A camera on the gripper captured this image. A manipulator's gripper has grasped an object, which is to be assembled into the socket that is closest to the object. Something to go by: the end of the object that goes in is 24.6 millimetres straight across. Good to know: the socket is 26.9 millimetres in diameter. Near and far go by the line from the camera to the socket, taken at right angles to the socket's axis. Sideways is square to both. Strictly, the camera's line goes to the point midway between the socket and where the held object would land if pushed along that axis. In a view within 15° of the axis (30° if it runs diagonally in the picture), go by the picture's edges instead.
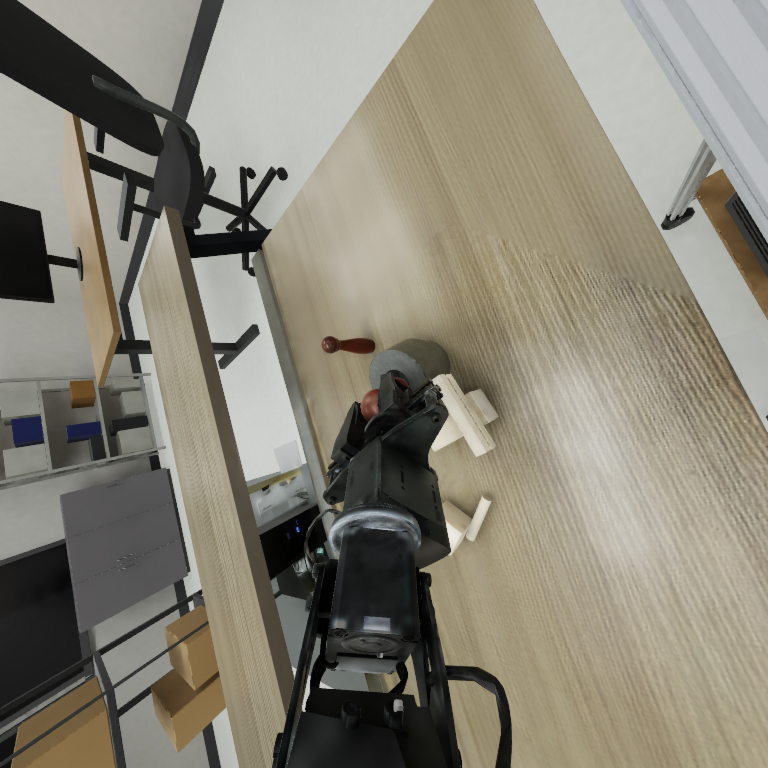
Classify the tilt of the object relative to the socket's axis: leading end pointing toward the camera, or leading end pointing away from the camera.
away

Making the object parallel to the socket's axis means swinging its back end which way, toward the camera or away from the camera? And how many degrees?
away, 18 degrees

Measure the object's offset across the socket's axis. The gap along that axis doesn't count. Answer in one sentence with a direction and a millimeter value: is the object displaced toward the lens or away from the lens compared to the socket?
It is displaced 2 mm toward the lens.

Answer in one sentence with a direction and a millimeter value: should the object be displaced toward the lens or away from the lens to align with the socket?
It should be displaced 2 mm away from the lens.

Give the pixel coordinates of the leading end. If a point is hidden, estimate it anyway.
(397, 389)

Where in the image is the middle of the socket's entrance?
(396, 383)

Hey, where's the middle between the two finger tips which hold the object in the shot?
(379, 396)

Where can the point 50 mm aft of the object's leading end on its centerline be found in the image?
(377, 408)

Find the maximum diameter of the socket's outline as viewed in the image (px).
29 px

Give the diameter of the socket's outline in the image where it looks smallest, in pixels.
22 px

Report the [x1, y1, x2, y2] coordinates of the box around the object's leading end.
[385, 377, 410, 401]

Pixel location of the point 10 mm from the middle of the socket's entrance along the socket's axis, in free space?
(390, 387)

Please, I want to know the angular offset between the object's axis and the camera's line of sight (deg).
23 degrees

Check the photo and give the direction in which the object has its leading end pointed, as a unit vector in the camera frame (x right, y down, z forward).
[0.33, -0.25, 0.91]

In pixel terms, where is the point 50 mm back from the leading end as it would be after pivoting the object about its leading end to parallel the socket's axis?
(363, 416)

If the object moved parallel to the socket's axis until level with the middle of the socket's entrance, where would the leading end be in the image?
(401, 386)

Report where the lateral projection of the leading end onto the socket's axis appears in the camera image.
(392, 386)

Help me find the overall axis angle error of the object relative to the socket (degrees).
18 degrees
